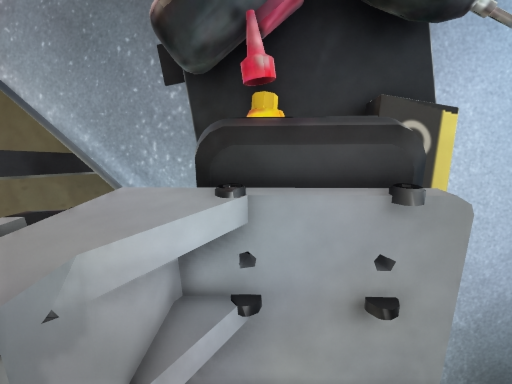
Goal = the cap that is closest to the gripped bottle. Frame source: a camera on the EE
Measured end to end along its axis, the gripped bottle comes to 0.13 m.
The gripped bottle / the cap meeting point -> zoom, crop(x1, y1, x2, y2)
crop(220, 30, 320, 130)
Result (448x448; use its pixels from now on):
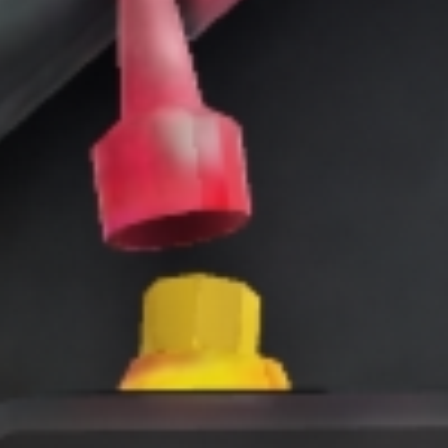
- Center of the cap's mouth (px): (177, 228)
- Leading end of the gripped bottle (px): (201, 296)
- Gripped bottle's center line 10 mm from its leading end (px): (197, 372)
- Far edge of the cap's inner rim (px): (179, 242)
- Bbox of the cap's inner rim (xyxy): [115, 210, 239, 244]
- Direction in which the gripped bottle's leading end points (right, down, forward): [0.05, -1.00, -0.01]
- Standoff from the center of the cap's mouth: 9.6 mm
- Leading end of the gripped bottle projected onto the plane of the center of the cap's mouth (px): (193, 220)
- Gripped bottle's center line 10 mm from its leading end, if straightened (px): (210, 374)

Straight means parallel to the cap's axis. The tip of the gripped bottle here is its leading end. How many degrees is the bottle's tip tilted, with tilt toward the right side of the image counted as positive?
9.7°

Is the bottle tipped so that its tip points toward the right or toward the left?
Its tip points toward the right.

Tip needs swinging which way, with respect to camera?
Toward the camera.

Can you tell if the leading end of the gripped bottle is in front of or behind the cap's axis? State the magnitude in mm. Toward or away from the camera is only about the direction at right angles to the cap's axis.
Can't tell exactly from this view: somewhere between 10.0 mm in front and 1.0 mm behind. I'd look again from closer, or from another side.
